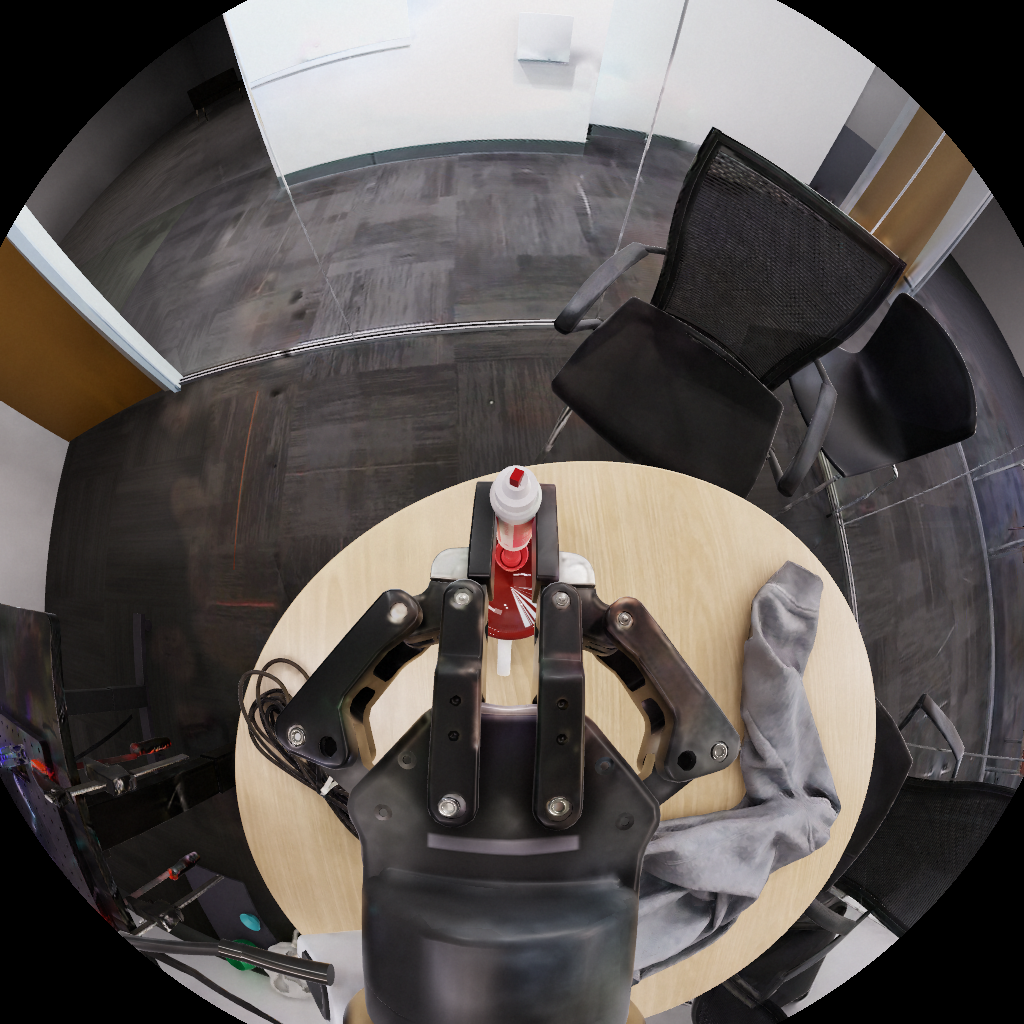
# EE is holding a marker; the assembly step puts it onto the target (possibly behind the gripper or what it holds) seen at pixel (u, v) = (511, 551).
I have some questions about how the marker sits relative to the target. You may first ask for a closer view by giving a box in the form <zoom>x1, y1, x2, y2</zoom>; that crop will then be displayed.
<zoom>470, 490, 570, 590</zoom>
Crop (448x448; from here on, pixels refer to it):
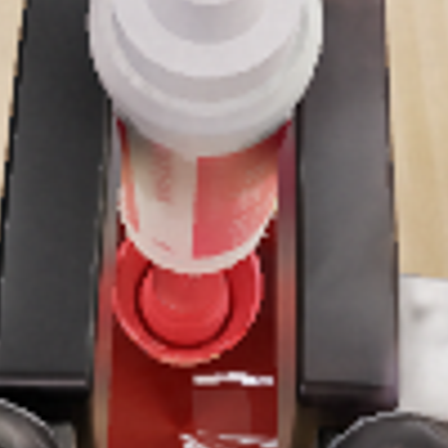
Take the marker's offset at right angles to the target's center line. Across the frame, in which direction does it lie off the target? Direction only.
right
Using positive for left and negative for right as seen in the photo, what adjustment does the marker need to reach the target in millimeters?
+0.9 mm
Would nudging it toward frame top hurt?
Yes
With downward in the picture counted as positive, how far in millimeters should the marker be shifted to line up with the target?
+9.1 mm
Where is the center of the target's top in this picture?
[187, 277]
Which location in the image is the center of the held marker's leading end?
[195, 200]
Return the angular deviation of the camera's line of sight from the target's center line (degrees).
10.1 deg
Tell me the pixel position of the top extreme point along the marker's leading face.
[195, 126]
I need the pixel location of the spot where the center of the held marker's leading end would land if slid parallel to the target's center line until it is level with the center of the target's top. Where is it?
[194, 204]
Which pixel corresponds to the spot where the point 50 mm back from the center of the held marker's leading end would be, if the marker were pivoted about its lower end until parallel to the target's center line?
[208, 84]
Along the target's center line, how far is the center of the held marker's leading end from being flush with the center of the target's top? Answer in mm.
Unclear from nearly end-on: about 0 to 8 mm. A side view would help.
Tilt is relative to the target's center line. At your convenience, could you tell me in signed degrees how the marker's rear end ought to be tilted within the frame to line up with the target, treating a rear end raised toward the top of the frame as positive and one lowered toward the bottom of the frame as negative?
+4.3°
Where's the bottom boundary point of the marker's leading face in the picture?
[195, 275]
